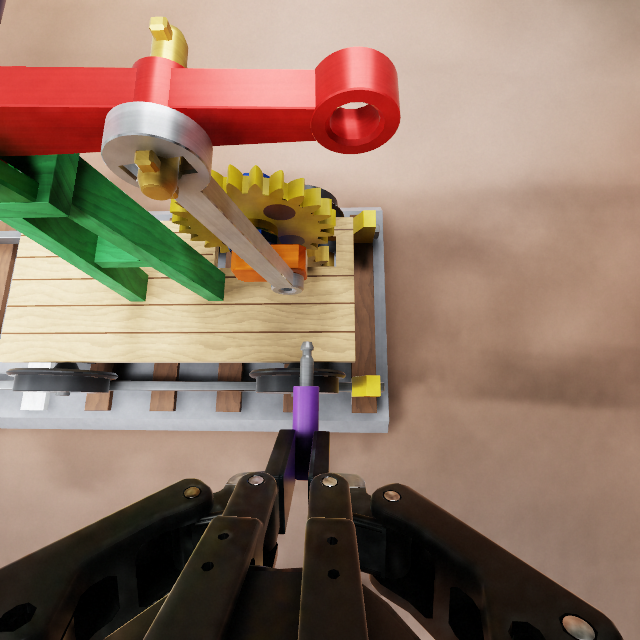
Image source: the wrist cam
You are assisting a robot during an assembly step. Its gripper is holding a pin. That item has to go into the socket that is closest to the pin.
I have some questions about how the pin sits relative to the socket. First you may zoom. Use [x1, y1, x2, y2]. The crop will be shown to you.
[230, 260, 390, 420]
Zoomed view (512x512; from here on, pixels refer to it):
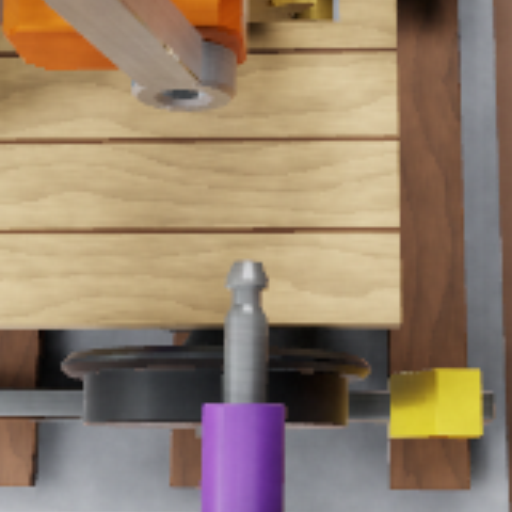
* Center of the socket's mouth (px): (183, 97)
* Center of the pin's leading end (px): (247, 262)
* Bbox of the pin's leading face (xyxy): [228, 259, 265, 264]
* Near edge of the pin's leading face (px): (247, 259)
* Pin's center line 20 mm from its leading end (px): (244, 406)
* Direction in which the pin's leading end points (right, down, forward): [0.01, -0.98, 0.19]
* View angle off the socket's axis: 74°

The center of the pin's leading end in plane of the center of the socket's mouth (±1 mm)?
No
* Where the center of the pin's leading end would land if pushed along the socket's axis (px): (249, 102)
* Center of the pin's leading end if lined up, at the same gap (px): (179, 259)

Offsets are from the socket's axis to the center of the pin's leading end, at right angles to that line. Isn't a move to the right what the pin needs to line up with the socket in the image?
No

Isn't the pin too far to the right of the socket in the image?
Yes

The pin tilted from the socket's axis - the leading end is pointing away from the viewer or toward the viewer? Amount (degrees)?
Toward, 1°

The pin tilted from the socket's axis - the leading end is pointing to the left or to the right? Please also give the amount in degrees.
0°

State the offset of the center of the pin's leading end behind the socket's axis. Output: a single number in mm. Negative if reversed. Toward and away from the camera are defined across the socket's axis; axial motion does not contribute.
+2
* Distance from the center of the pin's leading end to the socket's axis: 10 mm
